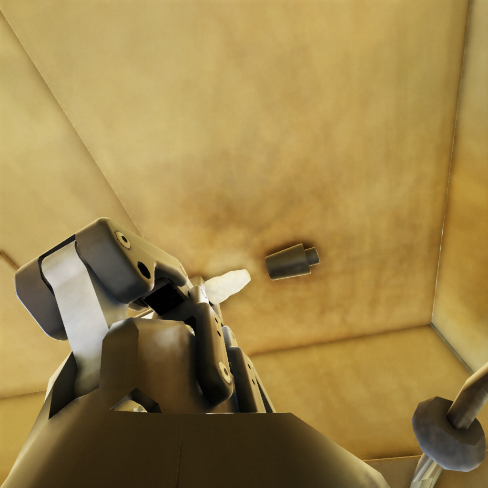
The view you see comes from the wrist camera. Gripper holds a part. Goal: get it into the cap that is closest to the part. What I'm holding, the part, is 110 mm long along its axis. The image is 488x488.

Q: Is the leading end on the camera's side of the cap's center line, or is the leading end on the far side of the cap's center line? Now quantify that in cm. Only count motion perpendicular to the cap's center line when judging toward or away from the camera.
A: Unclear from this view: probably between 1.20 cm to the camera's side and 0.80 cm to the far side. A closer look or another angle would help.

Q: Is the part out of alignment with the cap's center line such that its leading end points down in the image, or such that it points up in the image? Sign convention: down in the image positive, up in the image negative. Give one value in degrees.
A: -10

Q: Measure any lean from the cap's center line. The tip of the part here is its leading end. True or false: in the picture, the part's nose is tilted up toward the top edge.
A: True

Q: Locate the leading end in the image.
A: [247, 274]

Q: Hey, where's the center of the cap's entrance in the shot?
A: [269, 268]

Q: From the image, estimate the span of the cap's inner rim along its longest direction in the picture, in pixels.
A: 23 px

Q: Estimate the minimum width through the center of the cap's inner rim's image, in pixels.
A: 3 px

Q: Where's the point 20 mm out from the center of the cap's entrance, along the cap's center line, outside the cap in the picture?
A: [239, 276]

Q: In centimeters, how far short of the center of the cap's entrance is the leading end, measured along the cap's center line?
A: 1.50 cm

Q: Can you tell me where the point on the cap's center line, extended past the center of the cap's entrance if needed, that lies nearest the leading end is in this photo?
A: [246, 274]

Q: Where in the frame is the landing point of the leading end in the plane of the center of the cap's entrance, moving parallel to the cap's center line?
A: [269, 268]
